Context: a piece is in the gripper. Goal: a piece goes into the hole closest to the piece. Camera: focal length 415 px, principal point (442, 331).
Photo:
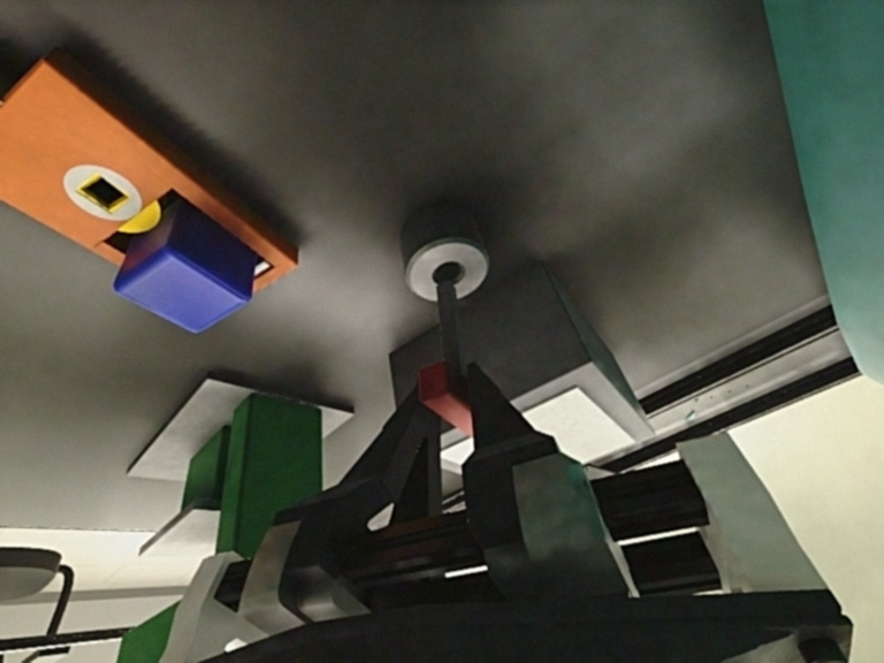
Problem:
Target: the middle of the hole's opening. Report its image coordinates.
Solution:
(448, 274)
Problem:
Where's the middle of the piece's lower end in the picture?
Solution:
(445, 286)
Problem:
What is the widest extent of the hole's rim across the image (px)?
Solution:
32 px
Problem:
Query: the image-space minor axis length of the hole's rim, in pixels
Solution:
23 px
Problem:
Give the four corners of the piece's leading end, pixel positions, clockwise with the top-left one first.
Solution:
(435, 285), (448, 278), (456, 288), (442, 293)
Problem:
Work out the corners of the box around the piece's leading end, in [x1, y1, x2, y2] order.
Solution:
[435, 278, 456, 293]
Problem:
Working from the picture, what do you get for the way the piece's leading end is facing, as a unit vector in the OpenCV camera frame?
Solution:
[-0.08, -0.80, 0.60]
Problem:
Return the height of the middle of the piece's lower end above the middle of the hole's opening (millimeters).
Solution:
4 mm
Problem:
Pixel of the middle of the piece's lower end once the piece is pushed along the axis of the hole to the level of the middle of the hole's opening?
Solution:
(444, 280)
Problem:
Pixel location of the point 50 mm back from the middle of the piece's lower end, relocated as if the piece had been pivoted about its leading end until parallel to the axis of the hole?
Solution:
(467, 366)
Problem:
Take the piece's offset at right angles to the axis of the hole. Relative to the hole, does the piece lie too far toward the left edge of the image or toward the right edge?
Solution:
It lies too far toward the left edge.
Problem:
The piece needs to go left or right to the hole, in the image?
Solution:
Right
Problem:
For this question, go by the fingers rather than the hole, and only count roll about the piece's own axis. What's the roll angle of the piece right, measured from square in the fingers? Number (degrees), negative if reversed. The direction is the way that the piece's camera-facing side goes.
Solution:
-4
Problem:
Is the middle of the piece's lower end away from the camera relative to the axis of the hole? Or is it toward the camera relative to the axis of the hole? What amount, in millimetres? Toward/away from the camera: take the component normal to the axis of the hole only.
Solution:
away, 4 mm
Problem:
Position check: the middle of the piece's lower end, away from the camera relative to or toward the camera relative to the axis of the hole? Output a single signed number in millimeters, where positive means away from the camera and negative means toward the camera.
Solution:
4
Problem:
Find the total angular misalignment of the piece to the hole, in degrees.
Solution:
6°
